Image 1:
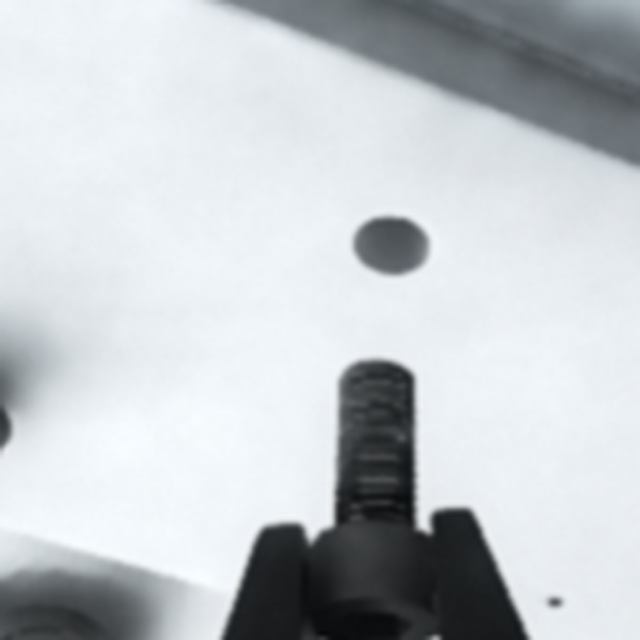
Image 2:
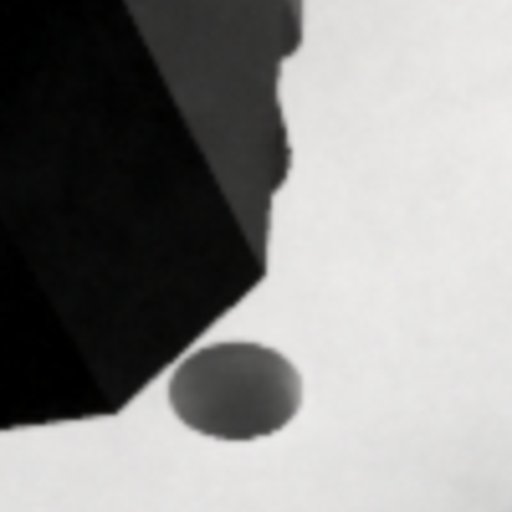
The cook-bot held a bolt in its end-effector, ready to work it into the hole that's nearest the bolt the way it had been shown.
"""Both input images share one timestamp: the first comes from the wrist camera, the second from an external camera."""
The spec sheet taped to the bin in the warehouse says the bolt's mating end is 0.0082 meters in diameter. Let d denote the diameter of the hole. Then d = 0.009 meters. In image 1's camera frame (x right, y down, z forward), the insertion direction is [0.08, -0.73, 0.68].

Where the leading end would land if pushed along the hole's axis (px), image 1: [392, 246]
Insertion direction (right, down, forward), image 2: [-0.09, 0.64, 0.76]
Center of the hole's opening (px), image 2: [236, 389]
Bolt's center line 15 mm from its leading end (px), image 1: [375, 502]
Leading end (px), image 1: [377, 378]
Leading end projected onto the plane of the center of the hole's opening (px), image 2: [237, 391]
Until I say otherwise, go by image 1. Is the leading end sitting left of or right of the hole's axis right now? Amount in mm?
0.1 mm right
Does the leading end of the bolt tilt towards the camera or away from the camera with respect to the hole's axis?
Towards
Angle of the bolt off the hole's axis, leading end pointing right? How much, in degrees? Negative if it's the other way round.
-5
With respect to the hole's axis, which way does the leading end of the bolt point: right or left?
Left
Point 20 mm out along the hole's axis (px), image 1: [377, 371]
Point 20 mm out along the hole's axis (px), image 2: [229, 180]
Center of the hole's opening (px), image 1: [392, 246]
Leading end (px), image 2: [230, 170]
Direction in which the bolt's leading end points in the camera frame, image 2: [0.03, 0.59, 0.81]
